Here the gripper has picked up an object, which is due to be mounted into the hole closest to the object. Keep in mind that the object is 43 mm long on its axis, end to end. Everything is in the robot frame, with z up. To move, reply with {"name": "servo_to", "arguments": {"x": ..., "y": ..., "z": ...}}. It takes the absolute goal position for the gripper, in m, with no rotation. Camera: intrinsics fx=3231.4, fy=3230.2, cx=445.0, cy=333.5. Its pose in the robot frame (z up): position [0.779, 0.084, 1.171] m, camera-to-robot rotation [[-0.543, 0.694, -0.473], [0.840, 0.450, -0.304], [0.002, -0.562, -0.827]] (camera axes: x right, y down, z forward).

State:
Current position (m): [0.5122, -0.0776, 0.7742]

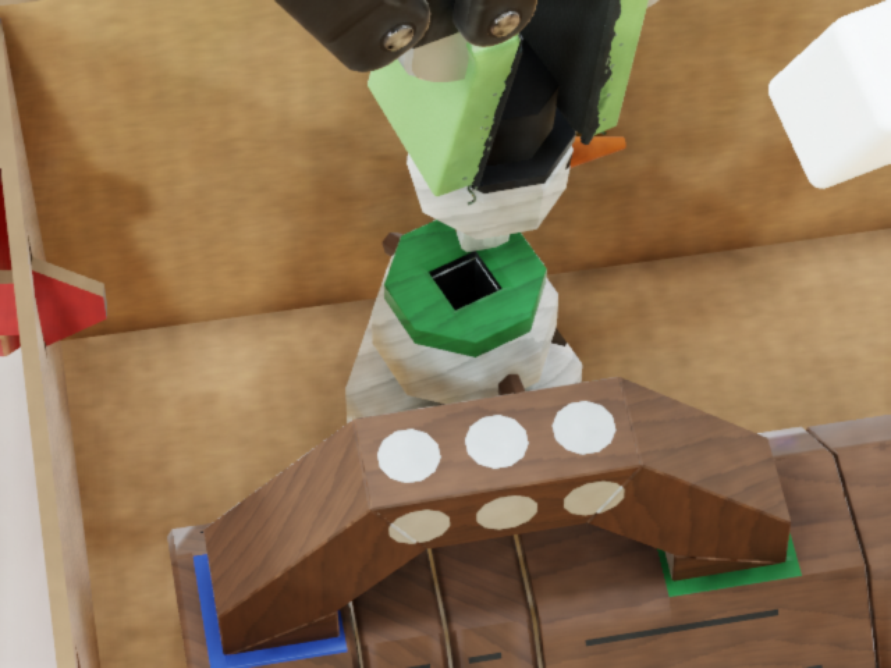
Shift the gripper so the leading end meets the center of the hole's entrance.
{"name": "servo_to", "arguments": {"x": 0.5194, "y": -0.0753, "z": 0.7735}}
